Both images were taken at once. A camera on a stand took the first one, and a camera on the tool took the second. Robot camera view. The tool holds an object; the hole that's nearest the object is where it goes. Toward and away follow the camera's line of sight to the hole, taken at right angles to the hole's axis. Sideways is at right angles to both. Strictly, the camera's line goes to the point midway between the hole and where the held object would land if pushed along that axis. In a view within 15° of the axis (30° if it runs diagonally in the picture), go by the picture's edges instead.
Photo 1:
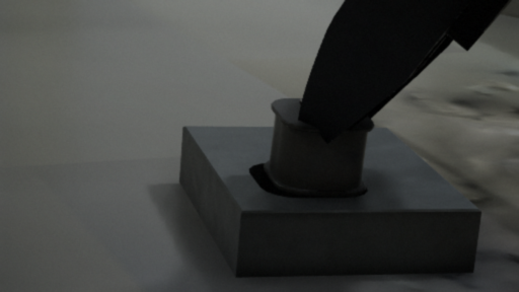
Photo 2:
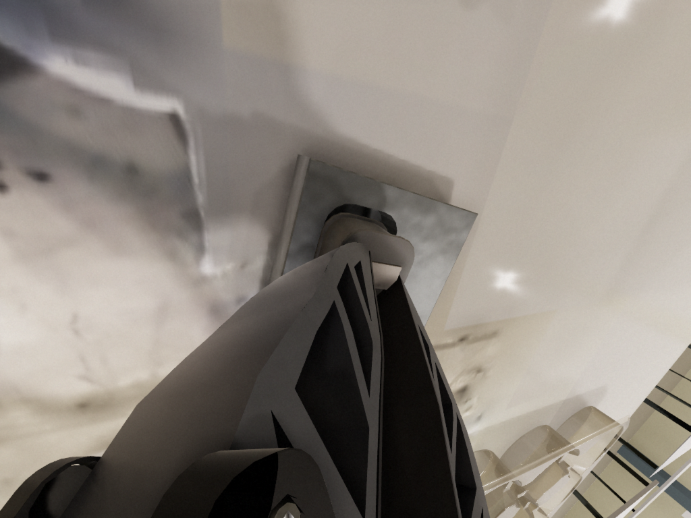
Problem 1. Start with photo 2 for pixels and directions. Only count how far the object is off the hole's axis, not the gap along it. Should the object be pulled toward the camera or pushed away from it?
pushed
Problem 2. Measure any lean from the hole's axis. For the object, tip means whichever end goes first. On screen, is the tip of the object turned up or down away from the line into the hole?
up
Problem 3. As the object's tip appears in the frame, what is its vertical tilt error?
Tip tilted up
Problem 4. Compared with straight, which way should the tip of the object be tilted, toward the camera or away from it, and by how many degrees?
Toward the camera, 2°
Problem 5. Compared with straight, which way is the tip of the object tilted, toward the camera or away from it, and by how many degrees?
Away from the camera, 2°
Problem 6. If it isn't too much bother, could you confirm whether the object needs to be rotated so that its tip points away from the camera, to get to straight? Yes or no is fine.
No
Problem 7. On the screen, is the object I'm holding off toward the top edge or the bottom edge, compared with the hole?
bottom
